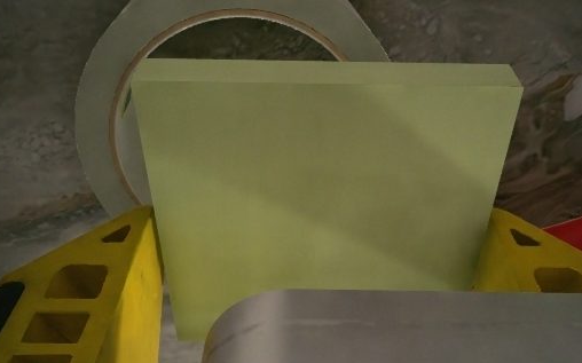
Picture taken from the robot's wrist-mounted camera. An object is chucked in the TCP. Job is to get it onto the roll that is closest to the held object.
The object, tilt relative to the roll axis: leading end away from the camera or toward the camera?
Toward
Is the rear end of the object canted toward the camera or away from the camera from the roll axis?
Away
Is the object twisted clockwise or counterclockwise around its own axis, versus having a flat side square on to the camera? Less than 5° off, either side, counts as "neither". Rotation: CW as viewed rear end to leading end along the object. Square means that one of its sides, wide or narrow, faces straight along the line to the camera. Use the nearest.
neither
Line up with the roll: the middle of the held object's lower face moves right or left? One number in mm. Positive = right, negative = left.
-18.7
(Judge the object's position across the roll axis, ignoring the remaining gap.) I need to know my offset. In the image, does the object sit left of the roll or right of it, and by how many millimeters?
Right of it, 18.7 mm
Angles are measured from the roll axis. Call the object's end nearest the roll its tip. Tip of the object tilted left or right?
Right
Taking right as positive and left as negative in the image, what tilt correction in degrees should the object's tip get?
-6°
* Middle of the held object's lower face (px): x=321, y=205
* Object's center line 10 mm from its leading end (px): x=322, y=231
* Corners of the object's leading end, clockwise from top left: x=141, y=57, x=509, y=63, x=449, y=311, x=184, y=309
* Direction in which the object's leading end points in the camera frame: [-0.01, -0.63, 0.77]
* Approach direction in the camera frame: [-0.10, -0.52, 0.85]
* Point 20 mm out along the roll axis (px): x=245, y=175
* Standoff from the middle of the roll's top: 41.1 mm
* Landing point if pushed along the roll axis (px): x=307, y=139
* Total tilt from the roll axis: 9°
